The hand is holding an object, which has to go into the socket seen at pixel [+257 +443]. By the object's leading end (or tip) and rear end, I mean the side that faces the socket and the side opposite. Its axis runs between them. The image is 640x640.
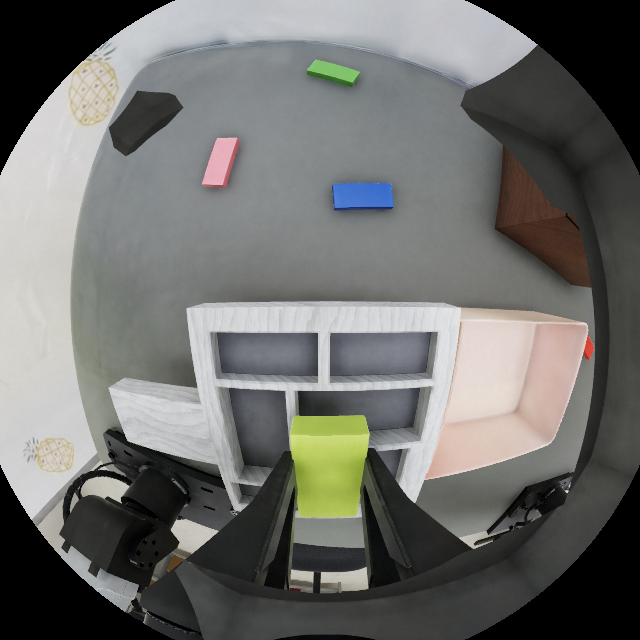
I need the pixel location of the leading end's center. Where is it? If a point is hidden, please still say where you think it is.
(328, 464)

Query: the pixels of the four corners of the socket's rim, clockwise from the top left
(215, 386), (286, 390), (293, 485), (237, 479)

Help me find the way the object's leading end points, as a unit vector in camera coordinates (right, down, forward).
[0.01, -0.22, 0.98]

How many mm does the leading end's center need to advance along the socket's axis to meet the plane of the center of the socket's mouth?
7 mm

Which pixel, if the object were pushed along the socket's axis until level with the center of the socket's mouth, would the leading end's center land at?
(328, 453)

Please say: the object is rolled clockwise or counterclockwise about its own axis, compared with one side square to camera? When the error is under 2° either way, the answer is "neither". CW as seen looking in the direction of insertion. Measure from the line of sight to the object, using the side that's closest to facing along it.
neither

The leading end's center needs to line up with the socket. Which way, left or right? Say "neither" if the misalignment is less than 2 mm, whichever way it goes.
Left

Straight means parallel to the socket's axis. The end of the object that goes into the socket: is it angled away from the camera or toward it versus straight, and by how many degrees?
Toward the camera, 2°

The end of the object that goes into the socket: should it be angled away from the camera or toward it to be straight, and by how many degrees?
Away from the camera, 2°
